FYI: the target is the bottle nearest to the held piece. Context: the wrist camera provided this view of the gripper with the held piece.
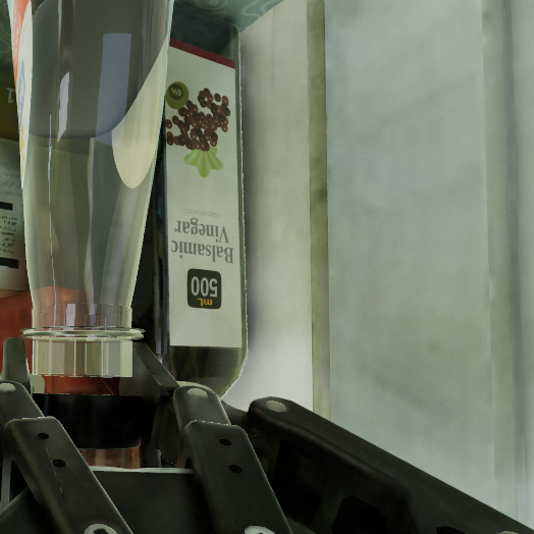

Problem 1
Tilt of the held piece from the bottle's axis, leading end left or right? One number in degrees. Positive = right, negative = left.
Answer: -0.1

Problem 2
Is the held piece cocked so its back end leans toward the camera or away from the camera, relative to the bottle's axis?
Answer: toward

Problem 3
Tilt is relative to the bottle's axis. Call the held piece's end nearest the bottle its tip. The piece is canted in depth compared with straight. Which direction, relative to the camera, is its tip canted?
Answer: Away from the camera

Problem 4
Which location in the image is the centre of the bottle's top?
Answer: (80, 375)

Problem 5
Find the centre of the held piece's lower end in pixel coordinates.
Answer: (79, 394)

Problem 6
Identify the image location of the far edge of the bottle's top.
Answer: (80, 374)

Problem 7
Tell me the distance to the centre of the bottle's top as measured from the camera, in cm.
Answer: 16.4 cm

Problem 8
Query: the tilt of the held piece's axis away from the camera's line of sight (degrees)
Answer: 89.3°

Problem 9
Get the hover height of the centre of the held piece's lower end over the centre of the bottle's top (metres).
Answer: 0.006 m

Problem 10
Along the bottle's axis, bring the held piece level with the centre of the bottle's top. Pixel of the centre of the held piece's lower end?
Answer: (79, 375)

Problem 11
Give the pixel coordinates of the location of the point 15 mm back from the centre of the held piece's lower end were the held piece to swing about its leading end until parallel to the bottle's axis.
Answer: (78, 439)

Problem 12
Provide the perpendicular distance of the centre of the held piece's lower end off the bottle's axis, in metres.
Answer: 0.008 m
